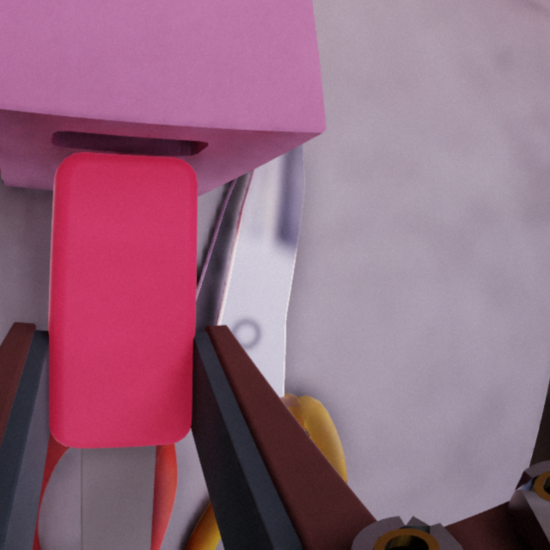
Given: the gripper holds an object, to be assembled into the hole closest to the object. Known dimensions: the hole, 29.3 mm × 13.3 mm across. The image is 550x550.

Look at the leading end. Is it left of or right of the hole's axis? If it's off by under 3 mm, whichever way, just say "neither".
neither
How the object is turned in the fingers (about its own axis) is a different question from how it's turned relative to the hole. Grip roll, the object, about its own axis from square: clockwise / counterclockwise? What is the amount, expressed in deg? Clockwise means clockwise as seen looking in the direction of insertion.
Clockwise, 9°
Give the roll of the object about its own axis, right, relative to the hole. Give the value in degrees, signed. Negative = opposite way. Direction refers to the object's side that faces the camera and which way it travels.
1
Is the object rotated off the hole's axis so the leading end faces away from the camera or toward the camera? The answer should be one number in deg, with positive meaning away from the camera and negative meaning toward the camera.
-6
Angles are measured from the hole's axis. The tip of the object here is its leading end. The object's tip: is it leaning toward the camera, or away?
toward
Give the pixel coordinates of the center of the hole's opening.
[128, 145]
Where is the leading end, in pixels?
[126, 156]
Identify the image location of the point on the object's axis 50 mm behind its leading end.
[119, 405]
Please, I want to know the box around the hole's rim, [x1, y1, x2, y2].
[50, 129, 213, 156]
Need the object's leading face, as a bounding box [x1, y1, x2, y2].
[62, 149, 194, 161]
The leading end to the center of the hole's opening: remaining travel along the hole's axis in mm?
1.8 mm
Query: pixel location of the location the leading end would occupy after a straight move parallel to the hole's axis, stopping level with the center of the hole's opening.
[126, 147]
